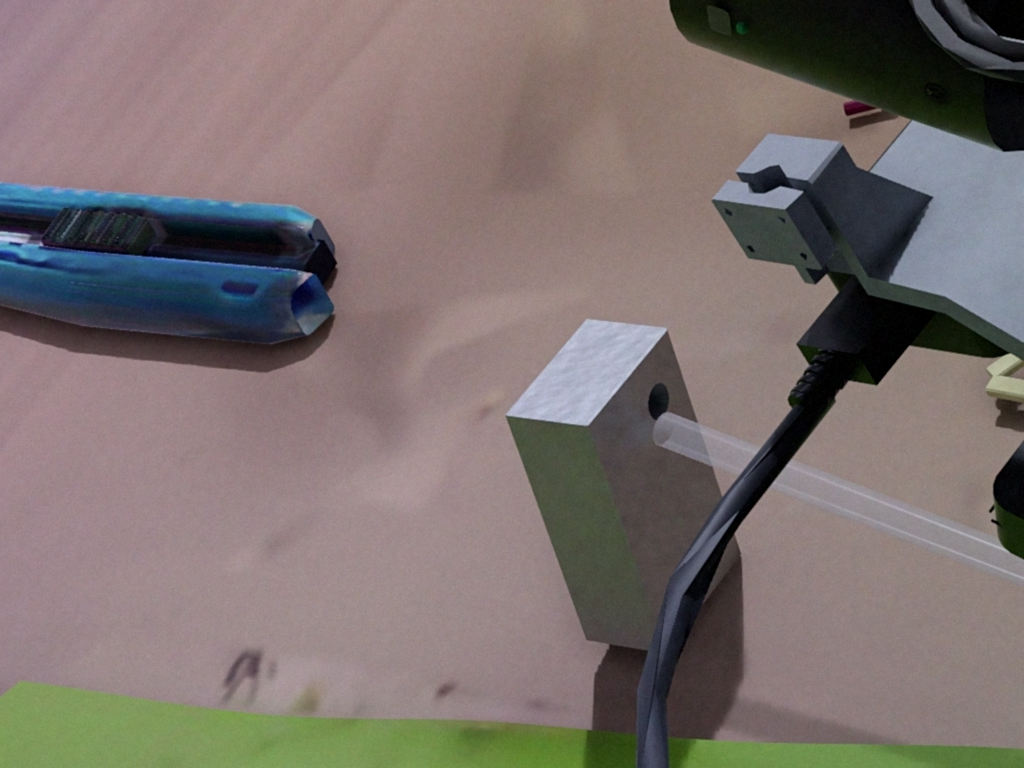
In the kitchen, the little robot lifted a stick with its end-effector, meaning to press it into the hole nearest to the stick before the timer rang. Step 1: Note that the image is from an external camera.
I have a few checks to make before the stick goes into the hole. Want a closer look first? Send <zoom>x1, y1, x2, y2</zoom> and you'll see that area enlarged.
<zoom>590, 360, 740, 510</zoom>
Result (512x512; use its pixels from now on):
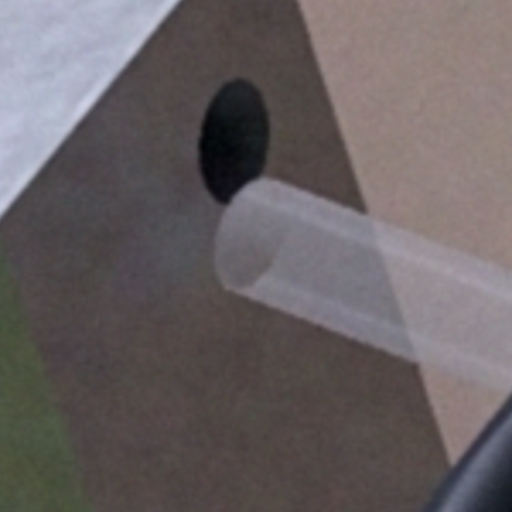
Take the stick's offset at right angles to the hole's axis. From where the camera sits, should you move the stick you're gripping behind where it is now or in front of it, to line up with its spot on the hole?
Behind
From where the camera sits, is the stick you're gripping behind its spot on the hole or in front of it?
In front
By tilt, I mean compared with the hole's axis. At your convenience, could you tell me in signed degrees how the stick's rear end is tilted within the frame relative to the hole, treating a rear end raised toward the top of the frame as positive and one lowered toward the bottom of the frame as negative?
-11.5°
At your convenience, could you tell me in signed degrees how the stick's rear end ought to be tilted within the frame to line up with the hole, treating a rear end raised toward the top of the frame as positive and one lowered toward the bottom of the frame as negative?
+11.5°
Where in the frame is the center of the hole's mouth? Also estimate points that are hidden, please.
[234, 142]
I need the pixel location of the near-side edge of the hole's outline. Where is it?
[198, 137]
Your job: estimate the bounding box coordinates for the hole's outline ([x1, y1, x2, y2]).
[198, 77, 270, 206]
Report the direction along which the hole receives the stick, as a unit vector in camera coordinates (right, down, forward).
[-0.81, -0.10, 0.58]
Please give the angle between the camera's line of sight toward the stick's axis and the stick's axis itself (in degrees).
56.2 degrees
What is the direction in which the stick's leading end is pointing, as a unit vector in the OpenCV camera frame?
[-0.75, -0.29, 0.59]
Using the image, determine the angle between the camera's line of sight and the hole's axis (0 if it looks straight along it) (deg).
56.8 degrees
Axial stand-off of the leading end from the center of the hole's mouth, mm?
3.4 mm
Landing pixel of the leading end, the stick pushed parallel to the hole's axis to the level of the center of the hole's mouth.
[205, 228]
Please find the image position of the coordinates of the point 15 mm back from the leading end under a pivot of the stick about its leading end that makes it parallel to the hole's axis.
[452, 260]
